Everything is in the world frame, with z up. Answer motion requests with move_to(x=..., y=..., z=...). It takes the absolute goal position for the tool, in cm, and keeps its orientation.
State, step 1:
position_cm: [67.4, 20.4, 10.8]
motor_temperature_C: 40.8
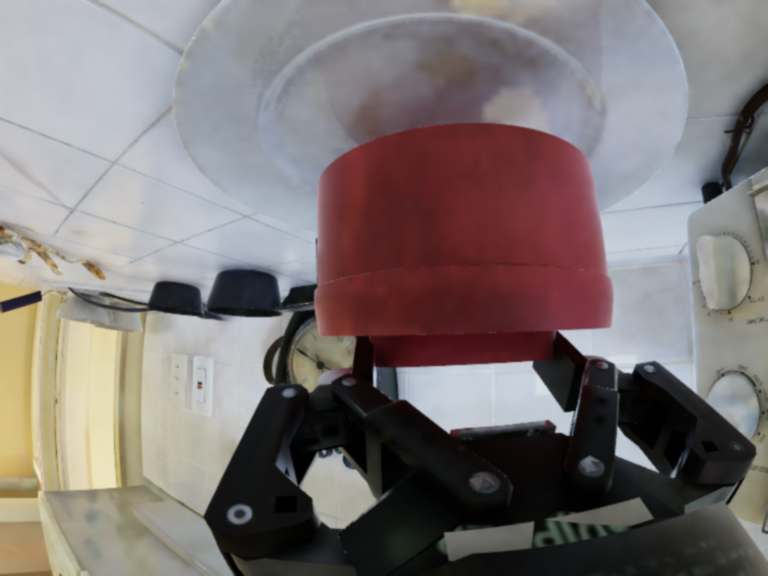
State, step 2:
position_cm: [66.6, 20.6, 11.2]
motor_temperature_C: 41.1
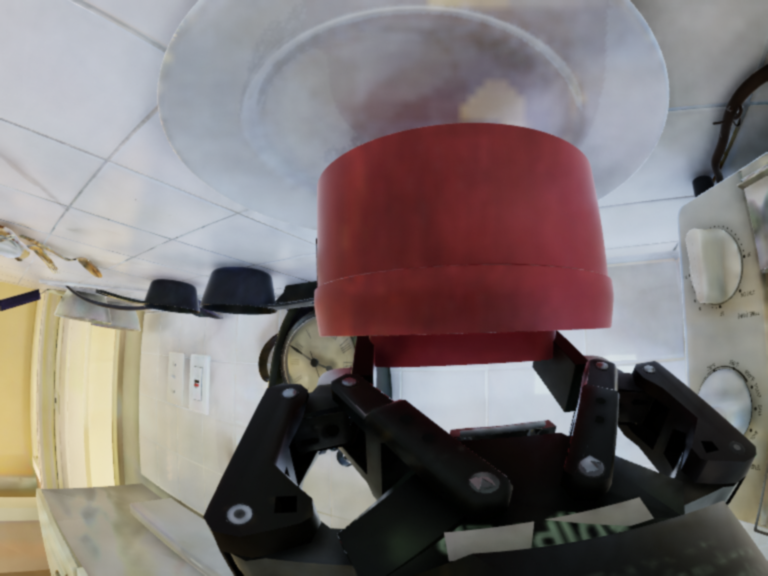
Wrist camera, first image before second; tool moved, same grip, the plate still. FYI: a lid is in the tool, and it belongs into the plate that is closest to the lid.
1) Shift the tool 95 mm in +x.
move_to(x=76.1, y=20.6, z=11.2)
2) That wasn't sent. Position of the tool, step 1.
[67.4, 20.4, 10.8]
